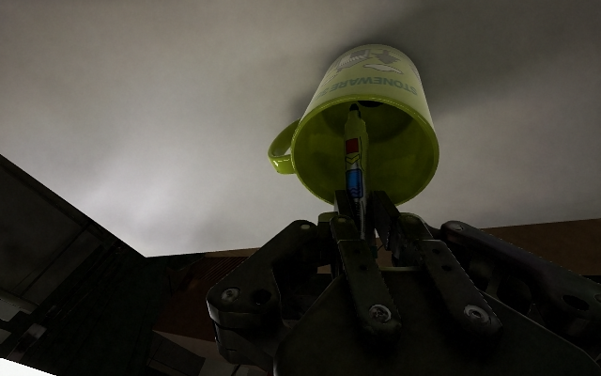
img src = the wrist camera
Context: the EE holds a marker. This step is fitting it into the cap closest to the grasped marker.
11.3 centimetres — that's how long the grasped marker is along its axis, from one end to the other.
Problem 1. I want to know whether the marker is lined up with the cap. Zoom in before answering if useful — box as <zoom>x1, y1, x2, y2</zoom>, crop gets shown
<zoom>310, 60, 410, 160</zoom>
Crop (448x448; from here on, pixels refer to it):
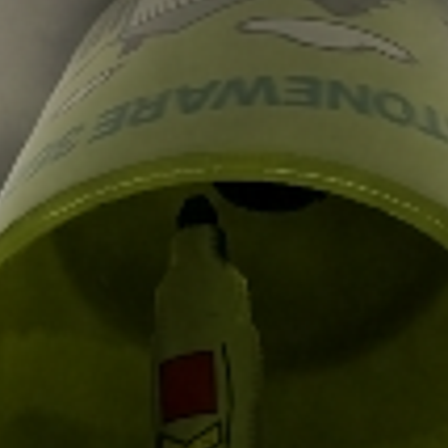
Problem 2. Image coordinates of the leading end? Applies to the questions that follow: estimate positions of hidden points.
[195, 197]
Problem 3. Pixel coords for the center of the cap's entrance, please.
[265, 183]
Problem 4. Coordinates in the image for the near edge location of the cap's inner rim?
[273, 157]
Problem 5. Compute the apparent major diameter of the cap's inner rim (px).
95 px
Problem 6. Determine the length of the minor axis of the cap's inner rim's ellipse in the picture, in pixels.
52 px
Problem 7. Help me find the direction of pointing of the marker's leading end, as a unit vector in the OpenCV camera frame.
[0.00, -0.98, 0.22]
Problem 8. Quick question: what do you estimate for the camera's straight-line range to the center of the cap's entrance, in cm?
19.7 cm
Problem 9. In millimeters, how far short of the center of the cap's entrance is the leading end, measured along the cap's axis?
4.9 mm
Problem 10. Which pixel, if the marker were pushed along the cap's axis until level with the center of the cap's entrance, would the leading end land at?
[202, 170]
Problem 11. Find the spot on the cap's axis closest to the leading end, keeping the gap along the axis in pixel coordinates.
[258, 210]
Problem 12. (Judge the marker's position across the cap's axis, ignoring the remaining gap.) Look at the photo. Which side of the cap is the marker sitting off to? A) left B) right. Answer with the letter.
A
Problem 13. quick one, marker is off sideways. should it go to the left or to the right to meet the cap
to the right
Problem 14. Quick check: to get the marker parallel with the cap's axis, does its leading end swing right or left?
right
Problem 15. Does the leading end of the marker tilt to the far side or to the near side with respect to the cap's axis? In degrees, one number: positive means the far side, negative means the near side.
2
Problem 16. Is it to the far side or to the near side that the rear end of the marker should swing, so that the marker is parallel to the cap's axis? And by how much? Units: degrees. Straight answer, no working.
far side, 2°
